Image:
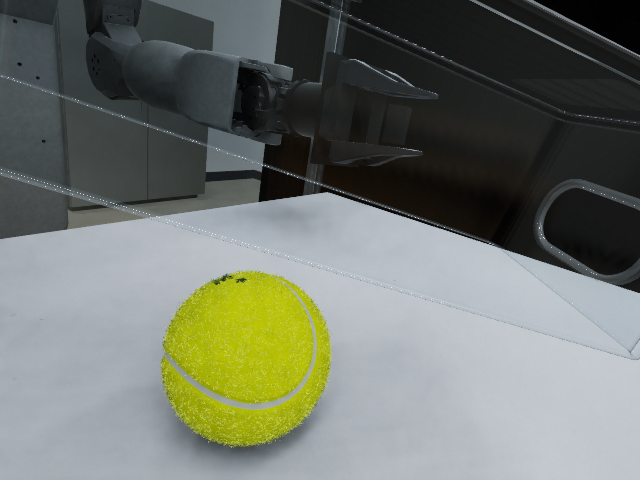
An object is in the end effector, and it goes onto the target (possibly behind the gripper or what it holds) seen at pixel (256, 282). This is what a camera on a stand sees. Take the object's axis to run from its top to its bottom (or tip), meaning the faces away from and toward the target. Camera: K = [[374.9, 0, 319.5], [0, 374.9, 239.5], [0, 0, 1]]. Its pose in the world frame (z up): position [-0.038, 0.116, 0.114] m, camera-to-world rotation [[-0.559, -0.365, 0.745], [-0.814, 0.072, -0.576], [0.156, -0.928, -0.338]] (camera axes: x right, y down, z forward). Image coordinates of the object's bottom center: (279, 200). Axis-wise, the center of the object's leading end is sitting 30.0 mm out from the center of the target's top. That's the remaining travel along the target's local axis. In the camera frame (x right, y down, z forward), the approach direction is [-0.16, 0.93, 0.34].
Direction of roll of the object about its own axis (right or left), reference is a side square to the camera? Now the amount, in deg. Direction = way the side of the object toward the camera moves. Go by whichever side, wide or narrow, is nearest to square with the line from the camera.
Right, 5°

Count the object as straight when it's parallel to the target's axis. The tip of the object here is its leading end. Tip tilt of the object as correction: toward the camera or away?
As correction, the tip should be tilted 2° toward the camera.

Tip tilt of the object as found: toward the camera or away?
As found, the tip is tilted 2° away from the camera.

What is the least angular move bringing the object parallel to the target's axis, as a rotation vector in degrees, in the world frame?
[-9, 7, 0]

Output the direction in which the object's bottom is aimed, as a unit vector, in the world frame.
[0.13, 0.15, -0.98]

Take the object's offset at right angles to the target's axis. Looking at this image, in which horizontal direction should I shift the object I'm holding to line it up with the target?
To the left.

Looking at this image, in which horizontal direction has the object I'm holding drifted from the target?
To the right.

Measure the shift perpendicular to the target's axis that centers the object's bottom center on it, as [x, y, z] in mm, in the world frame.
[-5.3, 8.9, 0.0]

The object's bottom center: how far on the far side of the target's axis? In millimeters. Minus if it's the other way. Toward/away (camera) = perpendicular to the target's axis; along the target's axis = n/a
9.0

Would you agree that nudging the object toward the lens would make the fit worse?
No

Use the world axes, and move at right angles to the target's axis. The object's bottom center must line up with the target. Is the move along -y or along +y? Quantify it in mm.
+y, 8.9 mm
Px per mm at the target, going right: 2.7
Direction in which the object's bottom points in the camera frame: [-0.35, 0.87, 0.34]
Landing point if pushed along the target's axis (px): (270, 273)
